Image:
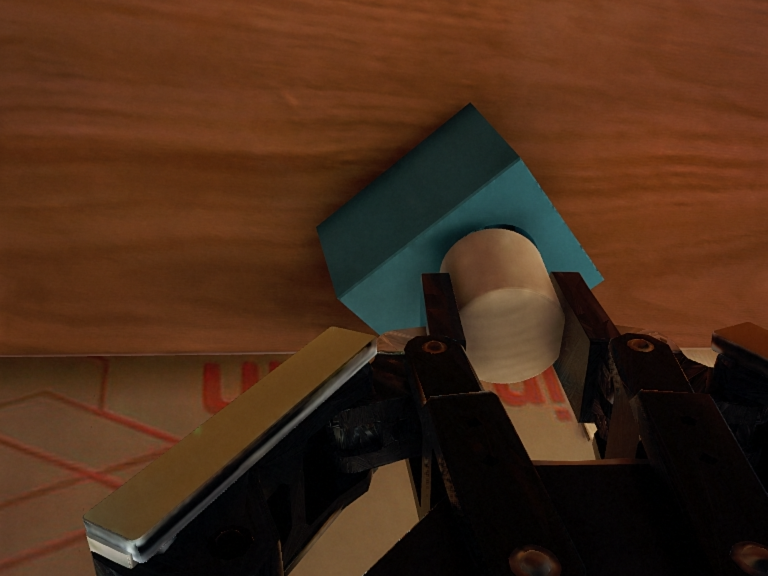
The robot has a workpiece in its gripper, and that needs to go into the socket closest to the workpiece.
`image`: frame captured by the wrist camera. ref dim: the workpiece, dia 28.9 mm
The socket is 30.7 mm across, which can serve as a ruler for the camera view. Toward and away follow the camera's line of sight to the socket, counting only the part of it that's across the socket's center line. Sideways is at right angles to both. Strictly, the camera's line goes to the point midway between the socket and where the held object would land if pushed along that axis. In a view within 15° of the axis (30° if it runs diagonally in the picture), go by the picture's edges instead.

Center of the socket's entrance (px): (489, 269)
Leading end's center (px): (491, 273)
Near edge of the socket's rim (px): (467, 234)
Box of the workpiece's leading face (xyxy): [439, 227, 543, 316]
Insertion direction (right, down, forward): [-0.23, -0.59, 0.78]
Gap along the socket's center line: 8.3 mm
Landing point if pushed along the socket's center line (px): (480, 257)

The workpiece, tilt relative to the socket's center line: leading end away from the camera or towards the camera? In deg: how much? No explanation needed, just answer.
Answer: Away, 11°

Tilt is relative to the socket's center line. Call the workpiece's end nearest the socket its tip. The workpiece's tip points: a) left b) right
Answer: b

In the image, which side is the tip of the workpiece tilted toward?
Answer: Right

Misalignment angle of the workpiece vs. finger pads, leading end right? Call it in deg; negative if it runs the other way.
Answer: 0

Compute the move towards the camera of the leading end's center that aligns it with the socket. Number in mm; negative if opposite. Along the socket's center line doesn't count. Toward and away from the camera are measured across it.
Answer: -5.7

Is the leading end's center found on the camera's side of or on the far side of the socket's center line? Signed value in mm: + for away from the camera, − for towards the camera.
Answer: -5.7

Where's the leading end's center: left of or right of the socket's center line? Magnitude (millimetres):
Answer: Left, 0.3 mm
